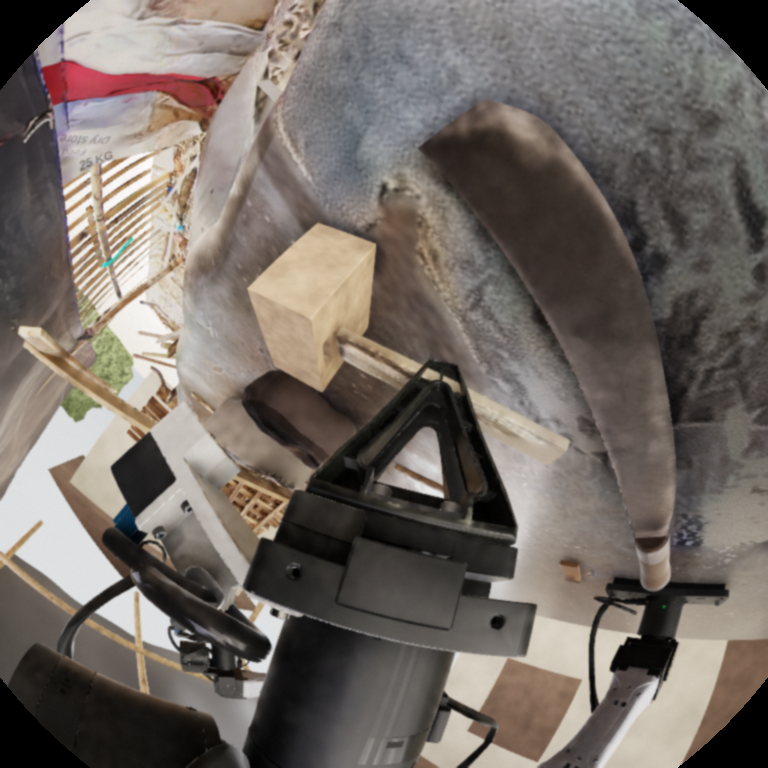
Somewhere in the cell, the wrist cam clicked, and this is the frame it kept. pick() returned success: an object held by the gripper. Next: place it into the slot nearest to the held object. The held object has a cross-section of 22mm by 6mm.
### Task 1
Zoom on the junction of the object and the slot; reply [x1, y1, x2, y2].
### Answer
[280, 290, 410, 420]
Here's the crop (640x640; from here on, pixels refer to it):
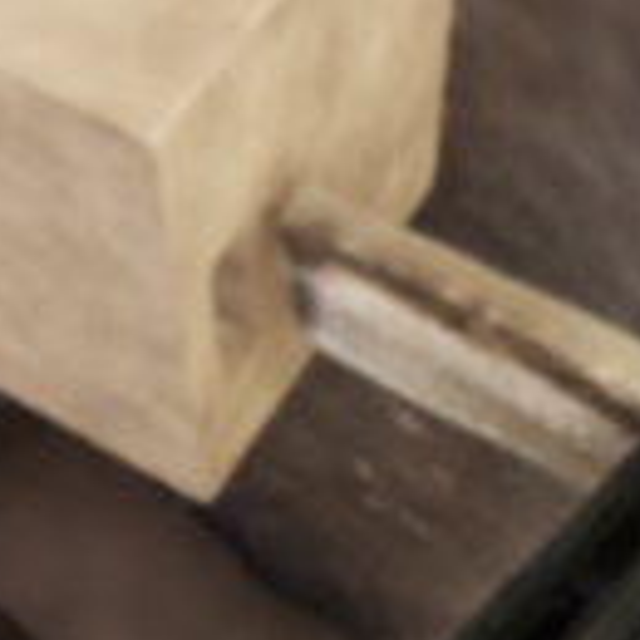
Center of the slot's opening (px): (234, 310)
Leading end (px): (303, 267)
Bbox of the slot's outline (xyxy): [211, 225, 257, 383]
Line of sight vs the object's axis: 65.8°
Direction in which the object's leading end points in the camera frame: [-0.86, -0.44, 0.25]
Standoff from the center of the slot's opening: 4.3 mm
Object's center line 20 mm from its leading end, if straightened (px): (484, 359)
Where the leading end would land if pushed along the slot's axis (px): (266, 249)
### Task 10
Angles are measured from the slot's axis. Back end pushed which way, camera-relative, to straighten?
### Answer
Away from the camera.
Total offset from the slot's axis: 6.8 mm
